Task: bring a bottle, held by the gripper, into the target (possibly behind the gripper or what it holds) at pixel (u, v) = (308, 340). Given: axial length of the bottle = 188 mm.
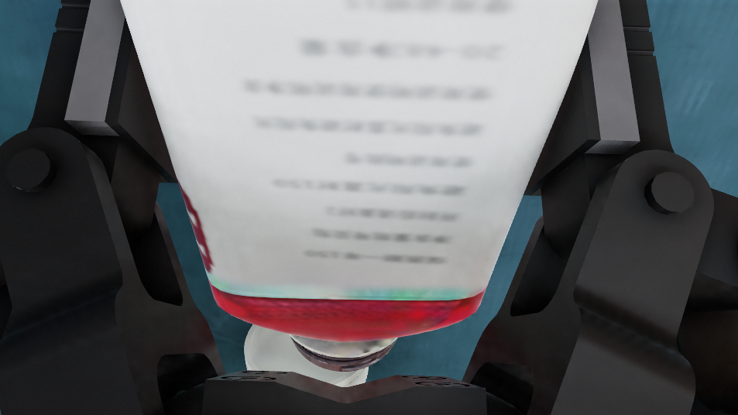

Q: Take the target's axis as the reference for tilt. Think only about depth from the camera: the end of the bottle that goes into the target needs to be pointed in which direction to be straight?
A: Toward the camera
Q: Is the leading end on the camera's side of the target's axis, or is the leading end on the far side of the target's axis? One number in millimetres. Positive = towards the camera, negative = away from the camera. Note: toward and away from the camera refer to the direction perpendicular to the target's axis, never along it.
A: 0.9
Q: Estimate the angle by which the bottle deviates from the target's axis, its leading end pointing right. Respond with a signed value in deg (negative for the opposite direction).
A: 1
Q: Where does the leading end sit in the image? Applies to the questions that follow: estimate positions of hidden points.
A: (343,322)
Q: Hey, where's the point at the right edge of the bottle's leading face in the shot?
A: (396,322)
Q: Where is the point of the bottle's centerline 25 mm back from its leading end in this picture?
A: (345,272)
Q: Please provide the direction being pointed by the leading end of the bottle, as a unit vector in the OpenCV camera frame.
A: [-0.03, 0.71, 0.70]
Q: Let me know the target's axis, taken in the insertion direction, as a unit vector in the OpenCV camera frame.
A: [-0.05, 0.86, 0.51]
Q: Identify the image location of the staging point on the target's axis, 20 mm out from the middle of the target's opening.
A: (308,292)
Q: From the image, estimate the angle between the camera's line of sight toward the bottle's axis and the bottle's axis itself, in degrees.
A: 33
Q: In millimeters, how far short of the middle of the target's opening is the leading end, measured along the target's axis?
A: 9.0 mm
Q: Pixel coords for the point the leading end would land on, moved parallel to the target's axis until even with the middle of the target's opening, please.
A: (342,342)
